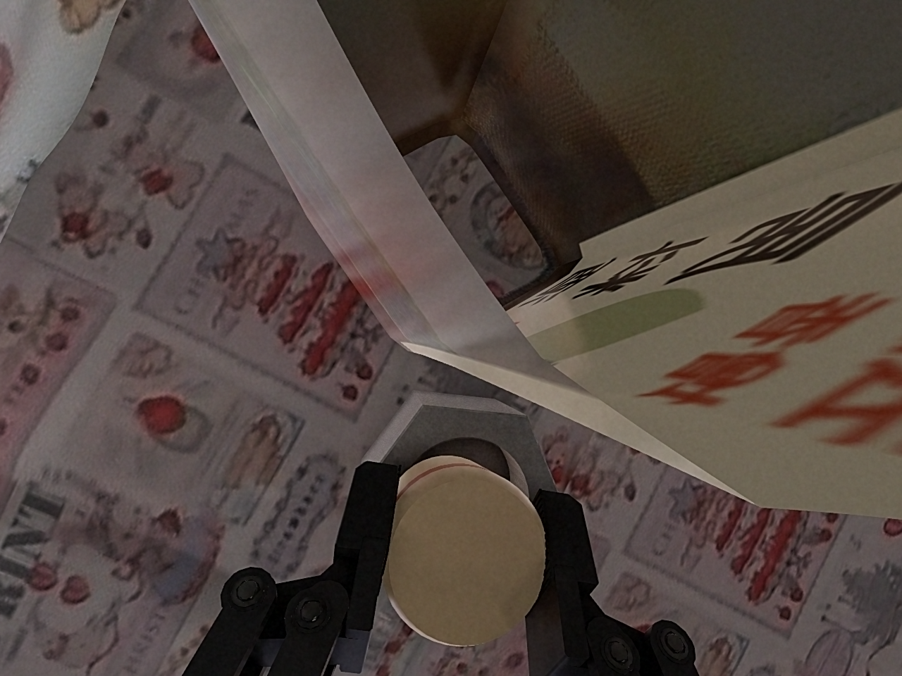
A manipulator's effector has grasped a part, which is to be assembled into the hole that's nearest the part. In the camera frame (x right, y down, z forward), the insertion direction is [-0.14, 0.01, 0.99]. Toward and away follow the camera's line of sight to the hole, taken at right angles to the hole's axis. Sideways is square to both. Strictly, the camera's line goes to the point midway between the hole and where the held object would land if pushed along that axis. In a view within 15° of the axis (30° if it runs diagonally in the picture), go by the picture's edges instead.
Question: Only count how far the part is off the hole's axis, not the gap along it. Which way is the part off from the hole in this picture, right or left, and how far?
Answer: Left, 6 mm
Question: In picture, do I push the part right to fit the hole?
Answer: Yes
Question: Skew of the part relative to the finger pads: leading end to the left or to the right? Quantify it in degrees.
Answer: 0°
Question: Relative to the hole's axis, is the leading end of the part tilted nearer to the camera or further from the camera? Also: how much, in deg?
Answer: 7° further
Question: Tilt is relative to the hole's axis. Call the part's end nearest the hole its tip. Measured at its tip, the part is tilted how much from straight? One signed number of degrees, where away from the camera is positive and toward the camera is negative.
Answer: +7°
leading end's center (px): (446, 519)
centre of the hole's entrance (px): (464, 503)
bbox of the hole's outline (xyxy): [398, 437, 529, 570]
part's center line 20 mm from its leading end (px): (458, 542)
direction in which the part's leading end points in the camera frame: [-0.13, 0.13, 0.98]
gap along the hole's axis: 6 mm
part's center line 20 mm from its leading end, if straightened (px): (460, 556)
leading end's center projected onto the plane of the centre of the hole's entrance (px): (443, 510)
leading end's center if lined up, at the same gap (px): (469, 512)
